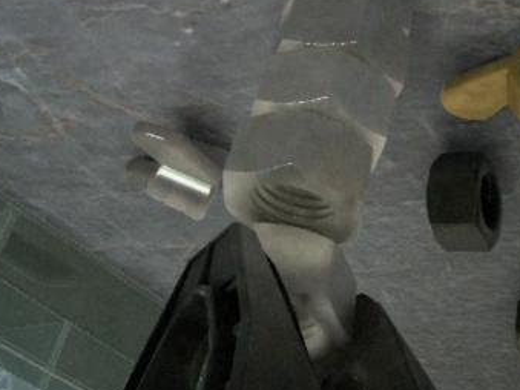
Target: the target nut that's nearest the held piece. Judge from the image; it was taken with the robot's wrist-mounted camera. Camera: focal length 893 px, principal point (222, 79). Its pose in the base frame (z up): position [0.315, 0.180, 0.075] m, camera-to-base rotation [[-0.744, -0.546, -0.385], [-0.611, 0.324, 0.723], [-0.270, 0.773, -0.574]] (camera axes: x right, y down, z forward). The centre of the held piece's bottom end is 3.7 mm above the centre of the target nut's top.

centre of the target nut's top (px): (290, 213)
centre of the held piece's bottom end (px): (283, 262)
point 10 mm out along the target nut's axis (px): (276, 265)
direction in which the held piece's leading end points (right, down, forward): [0.19, -0.70, 0.69]
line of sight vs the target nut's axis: 62 degrees
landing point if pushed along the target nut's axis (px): (288, 244)
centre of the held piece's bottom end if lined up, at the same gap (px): (285, 232)

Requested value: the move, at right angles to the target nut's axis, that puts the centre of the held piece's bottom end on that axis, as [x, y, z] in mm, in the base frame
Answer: [7.5, -8.7, 0.0]

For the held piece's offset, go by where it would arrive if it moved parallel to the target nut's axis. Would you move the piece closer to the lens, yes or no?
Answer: Yes

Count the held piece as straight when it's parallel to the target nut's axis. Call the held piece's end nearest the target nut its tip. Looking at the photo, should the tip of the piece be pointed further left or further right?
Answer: It should be pointed further right.

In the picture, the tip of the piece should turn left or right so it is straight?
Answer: right

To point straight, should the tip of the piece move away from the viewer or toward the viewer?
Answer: toward

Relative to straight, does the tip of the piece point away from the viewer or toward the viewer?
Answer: away

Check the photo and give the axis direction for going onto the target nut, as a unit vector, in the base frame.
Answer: [0.00, 0.00, -1.00]

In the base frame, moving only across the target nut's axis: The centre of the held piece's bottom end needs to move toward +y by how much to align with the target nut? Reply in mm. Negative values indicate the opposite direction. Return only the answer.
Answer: -8.7

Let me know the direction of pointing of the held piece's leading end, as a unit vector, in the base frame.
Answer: [-0.02, 0.15, -0.99]
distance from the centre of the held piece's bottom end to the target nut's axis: 11.5 mm
